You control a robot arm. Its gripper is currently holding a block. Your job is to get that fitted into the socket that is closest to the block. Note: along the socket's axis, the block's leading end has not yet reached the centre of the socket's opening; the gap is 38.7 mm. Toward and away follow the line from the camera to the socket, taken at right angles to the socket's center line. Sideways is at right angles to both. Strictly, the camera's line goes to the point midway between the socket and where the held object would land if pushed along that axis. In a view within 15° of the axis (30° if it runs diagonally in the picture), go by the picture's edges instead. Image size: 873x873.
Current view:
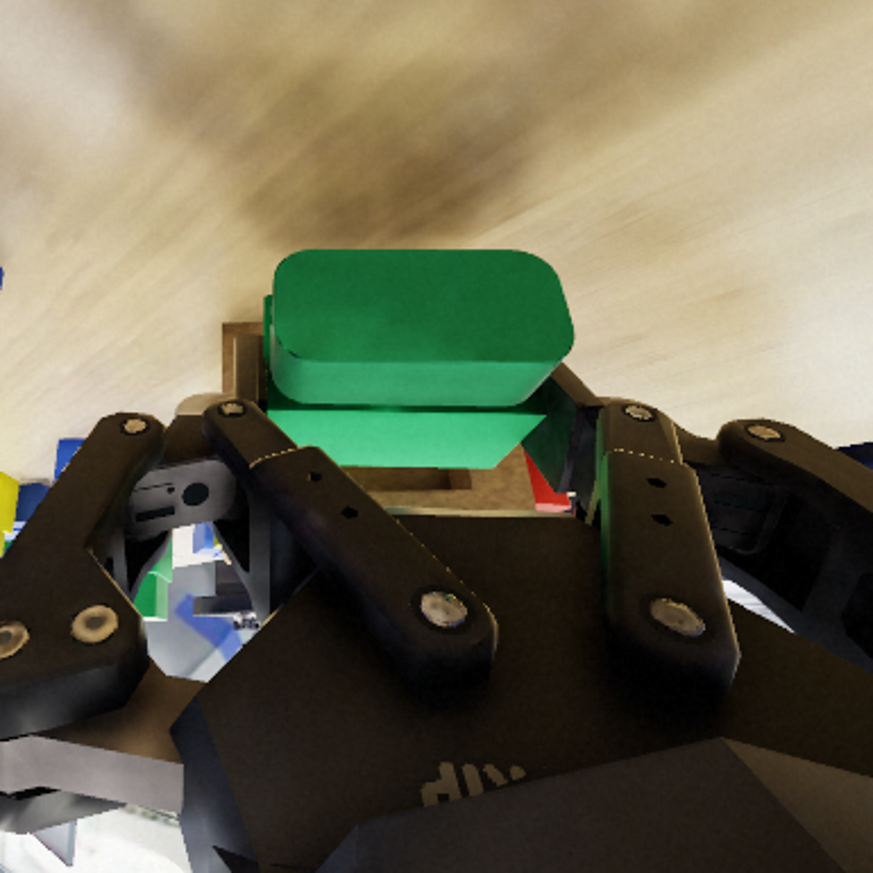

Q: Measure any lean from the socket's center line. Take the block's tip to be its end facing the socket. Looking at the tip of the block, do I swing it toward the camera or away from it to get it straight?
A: Away
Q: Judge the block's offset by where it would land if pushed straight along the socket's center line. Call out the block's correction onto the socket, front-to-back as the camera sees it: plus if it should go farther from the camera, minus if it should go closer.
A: +4.5 mm
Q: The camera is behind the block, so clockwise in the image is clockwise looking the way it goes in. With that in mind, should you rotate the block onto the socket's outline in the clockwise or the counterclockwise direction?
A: Rotate it in the counterclockwise direction.
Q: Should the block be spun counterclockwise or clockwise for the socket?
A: Counterclockwise
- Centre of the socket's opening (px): [368, 443]
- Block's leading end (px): [372, 413]
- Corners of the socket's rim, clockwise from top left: [272, 400], [456, 396], [472, 490], [275, 492]
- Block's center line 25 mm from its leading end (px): [388, 374]
